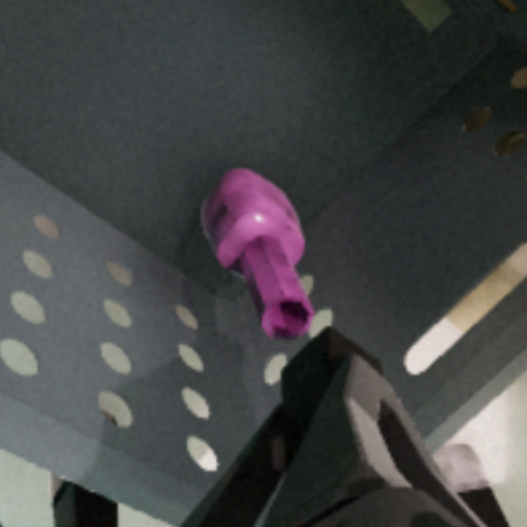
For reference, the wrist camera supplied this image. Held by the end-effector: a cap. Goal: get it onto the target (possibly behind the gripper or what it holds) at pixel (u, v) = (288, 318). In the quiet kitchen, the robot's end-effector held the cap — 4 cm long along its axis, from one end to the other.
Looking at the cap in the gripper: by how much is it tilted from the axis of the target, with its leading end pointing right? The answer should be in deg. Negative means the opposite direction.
13.2

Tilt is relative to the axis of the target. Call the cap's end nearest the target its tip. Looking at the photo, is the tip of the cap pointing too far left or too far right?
It's pointing too far right.

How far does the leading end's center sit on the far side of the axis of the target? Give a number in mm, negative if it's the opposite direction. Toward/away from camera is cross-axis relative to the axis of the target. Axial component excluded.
5.7

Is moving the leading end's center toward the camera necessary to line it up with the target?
Yes

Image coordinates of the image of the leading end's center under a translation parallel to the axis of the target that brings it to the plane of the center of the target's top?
(312, 326)

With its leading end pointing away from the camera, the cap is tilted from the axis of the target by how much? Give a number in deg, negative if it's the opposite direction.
4.4

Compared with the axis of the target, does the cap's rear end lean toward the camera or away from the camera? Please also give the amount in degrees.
Toward, 4.4 deg

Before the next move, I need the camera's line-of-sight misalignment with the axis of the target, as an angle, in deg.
35.1 deg

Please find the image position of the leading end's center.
(331, 368)

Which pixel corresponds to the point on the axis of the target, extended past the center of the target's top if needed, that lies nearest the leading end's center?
(305, 361)

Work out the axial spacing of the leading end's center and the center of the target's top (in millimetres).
20.2 mm

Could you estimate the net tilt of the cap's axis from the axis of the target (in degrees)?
13.9 deg
